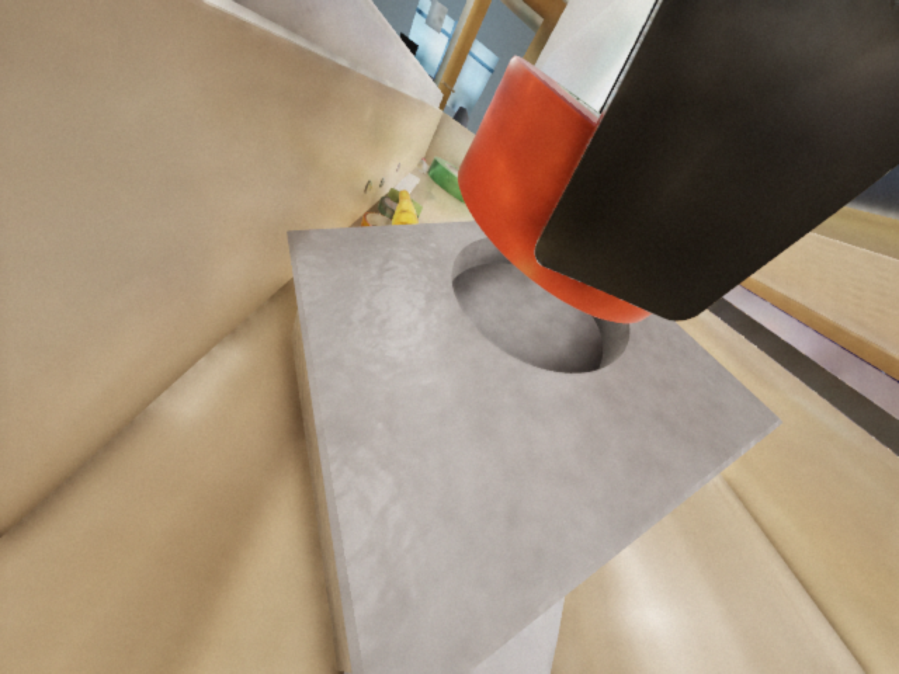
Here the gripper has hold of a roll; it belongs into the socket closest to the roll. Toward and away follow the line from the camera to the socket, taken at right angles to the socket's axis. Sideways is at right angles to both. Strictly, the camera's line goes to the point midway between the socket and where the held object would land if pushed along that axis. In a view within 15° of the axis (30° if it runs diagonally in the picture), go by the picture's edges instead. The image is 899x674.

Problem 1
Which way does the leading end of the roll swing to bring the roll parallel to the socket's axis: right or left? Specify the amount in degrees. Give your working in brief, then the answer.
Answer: Leading end at (557,232)
10 mm back along its center line: (592,191)
If it were straight, that would be at (582,187)
The difference has a component of 10.3 px right
At about 5.05 px/mm, that's 10.3 / 5.05 = 2.0 mm
Its tail end leans asin(2.0 / 10) = 12° that way, so its leading end points left
Answer: Right, 12°
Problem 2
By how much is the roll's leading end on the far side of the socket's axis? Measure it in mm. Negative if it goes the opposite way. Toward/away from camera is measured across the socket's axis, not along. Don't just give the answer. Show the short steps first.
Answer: Leading end at (557,232), socket at (540,291)
Gap along the axis ≈ 18.0 mm
Pushed straight in, it lands at (524,289)
Its miss has a component of 6.1 px closer to the camera
Scale that way ≈ 2.13 px/mm
Offset = 6.1 / 2.13 = 2.9 mm
Answer: -2.9
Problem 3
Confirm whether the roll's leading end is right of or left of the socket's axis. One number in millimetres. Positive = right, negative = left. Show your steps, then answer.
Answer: Leading end at (557,232), socket at (540,291)
Gap along the axis ≈ 18.0 mm
Pushed straight in, it lands at (524,289)
Its miss has a component of 14.4 px left
Scale that way ≈ 3.55 px/mm
Offset = 14.4 / 3.55 = 4.1 mm
Answer: -4.1
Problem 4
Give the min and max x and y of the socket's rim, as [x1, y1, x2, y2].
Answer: [451, 235, 629, 373]
